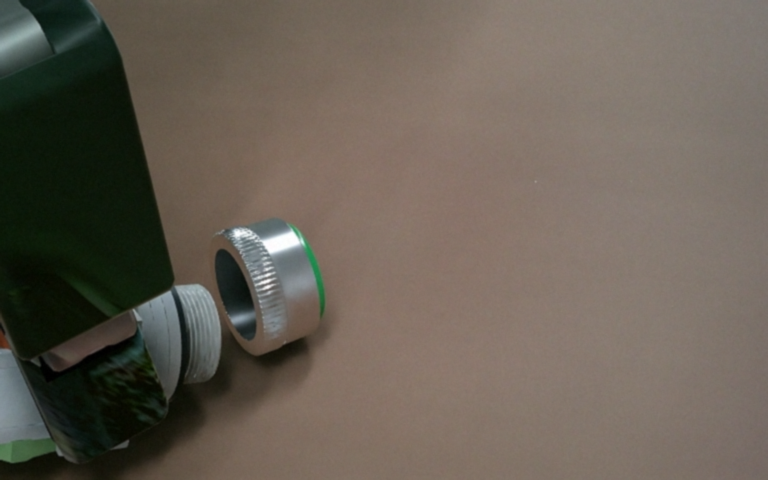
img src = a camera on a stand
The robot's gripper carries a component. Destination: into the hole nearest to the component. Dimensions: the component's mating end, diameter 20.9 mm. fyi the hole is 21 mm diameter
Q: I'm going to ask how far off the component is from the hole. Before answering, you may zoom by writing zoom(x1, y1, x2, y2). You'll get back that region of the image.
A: zoom(0, 60, 420, 480)
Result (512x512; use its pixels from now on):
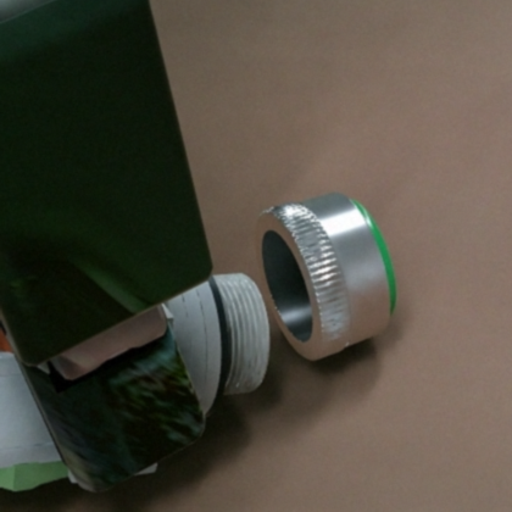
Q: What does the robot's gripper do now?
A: Swing the component's tail end 13° toward the bottom of the picture and 8° further from the camera, pivoting on its leading end. Shift the component 5.4 mm toward the top of the picture and 4.1 mm further from the camera. Then guide it straight in.
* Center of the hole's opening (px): [286, 286]
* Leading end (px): [245, 332]
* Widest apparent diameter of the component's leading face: 119 px
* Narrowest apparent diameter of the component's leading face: 47 px
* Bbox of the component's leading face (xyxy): [222, 273, 270, 391]
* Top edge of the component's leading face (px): [238, 273]
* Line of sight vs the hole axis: 72°
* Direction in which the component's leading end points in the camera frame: [0.86, -0.05, 0.51]
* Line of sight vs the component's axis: 67°
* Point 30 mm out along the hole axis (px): [129, 339]
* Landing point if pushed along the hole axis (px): [303, 312]
